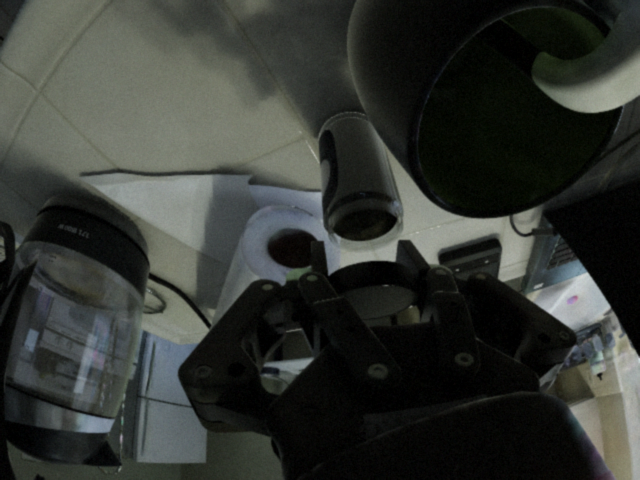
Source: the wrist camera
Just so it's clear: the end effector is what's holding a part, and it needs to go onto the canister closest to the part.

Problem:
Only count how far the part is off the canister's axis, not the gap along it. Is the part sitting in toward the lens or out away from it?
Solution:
out
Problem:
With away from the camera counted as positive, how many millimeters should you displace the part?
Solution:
-7.9 mm
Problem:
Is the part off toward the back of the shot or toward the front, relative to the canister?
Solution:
Toward the back
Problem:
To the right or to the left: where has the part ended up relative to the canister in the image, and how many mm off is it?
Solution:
To the left, 2.6 mm
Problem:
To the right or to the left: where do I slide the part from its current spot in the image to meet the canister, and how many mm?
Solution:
To the right, 2.6 mm
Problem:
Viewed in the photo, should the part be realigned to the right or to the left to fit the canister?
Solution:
Right
